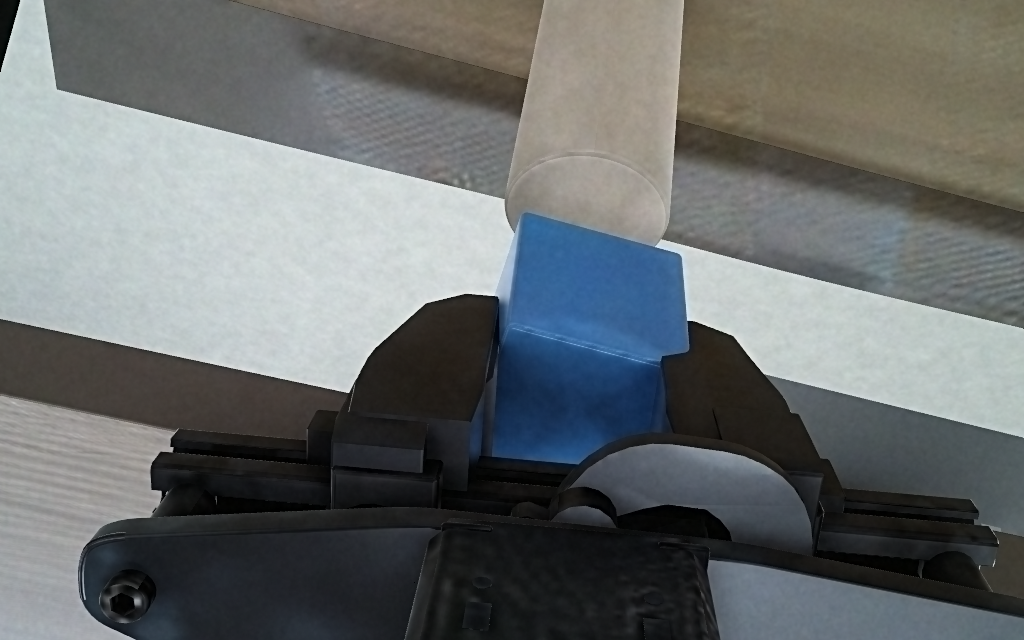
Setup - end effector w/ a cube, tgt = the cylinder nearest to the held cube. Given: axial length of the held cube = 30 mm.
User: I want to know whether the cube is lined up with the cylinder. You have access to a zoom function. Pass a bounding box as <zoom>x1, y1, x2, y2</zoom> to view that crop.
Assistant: <zoom>410, 90, 870, 550</zoom>
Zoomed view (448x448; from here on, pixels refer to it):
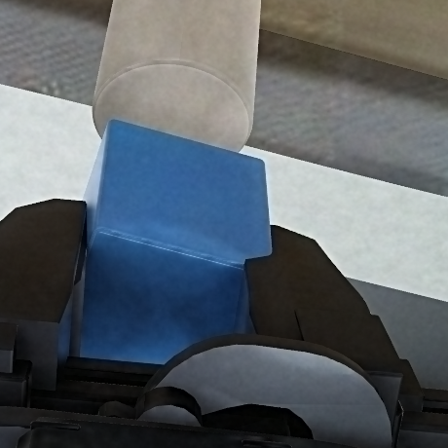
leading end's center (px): [163, 203]
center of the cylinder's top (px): [171, 122]
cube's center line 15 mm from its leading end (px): [160, 258]
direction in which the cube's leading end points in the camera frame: [0.08, -0.60, 0.79]
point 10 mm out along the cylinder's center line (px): [165, 162]
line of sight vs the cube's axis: 36 degrees
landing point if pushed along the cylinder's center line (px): [173, 122]
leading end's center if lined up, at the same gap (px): [160, 203]
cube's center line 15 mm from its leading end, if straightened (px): [153, 273]
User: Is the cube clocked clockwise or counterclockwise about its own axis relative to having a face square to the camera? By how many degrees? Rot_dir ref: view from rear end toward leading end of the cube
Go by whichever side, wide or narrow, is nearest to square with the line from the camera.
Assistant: 15 degrees clockwise
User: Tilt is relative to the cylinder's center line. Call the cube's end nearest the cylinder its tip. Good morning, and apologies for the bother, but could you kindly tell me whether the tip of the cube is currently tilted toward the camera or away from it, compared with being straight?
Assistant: Away
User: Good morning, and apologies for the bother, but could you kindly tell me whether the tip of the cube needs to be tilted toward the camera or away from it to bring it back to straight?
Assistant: Toward
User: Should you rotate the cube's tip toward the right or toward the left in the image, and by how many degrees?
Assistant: Toward the right, 3°
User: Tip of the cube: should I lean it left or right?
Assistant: Right.
